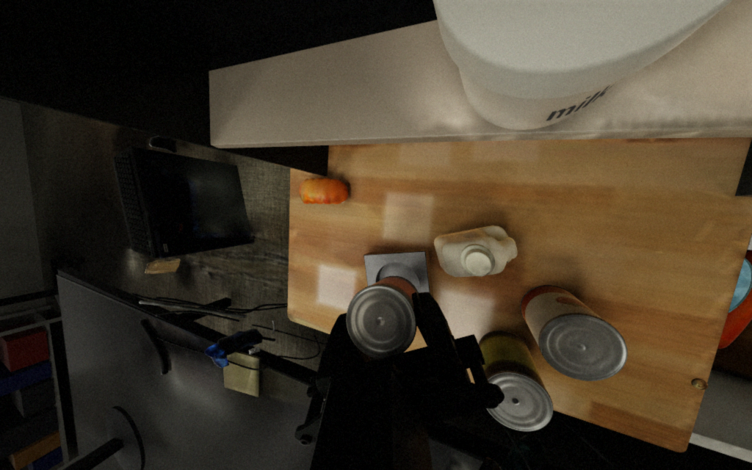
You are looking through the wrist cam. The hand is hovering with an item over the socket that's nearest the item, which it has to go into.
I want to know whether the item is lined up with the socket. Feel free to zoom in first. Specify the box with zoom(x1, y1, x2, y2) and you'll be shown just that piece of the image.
zoom(330, 230, 470, 370)
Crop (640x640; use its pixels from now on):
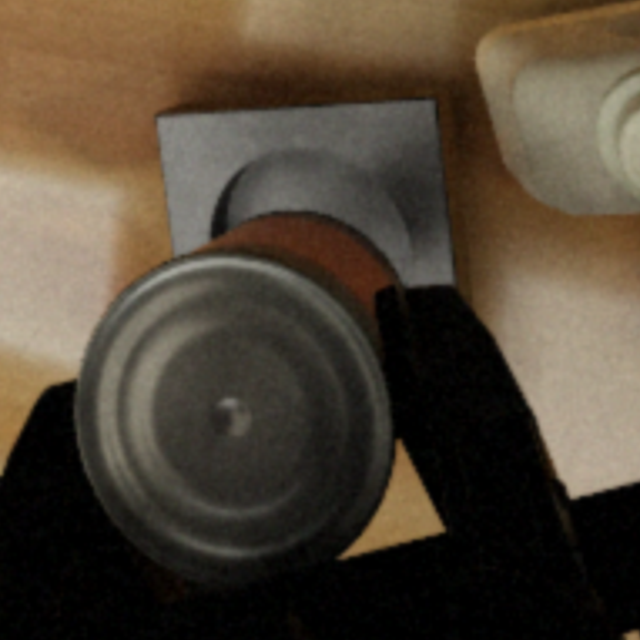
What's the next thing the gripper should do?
Tilt the item's tail end 9° left and 11° down in the image, pivoting on its leading end. Move the item 9.1 mm left and 1.8 mm up in the image. Then push it straight in.
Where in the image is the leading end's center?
(296, 325)
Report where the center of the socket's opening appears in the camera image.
(306, 251)
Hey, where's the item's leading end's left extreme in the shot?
(186, 311)
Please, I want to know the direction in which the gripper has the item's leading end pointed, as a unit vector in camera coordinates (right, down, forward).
[0.23, 0.09, 0.97]
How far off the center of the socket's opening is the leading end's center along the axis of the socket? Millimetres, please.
36.3 mm
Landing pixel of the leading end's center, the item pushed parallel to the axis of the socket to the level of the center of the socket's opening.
(345, 264)
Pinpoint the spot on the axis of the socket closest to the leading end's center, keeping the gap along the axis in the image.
(251, 309)
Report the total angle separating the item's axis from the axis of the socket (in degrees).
14
